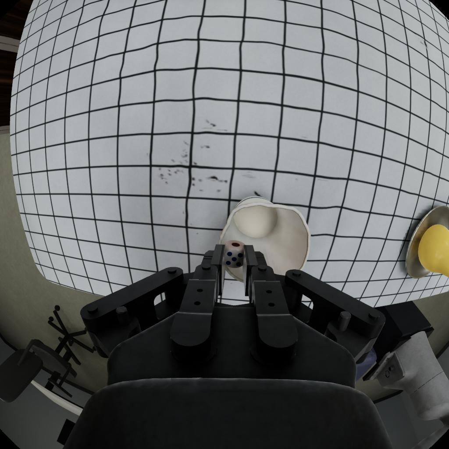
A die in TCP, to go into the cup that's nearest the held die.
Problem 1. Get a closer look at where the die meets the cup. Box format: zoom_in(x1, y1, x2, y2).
zoom_in(110, 80, 380, 350)
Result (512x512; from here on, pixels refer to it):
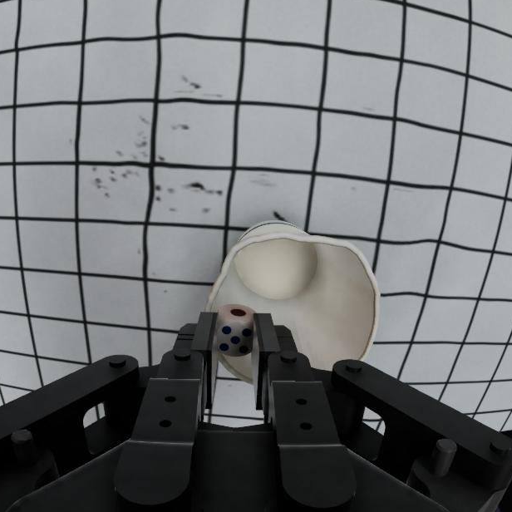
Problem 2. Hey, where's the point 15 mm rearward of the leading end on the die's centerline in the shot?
[235, 338]
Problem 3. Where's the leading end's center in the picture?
[235, 320]
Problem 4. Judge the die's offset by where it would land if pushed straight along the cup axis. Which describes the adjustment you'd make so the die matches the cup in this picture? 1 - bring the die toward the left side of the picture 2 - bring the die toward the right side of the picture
2
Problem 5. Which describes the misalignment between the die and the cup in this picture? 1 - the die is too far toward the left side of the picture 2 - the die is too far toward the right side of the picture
1
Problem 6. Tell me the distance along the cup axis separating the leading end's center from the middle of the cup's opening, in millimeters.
1.0 mm
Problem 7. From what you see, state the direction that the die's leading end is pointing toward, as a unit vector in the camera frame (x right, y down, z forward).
[0.05, -0.37, 0.93]
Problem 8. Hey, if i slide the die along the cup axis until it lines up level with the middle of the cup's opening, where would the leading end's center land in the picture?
[235, 319]
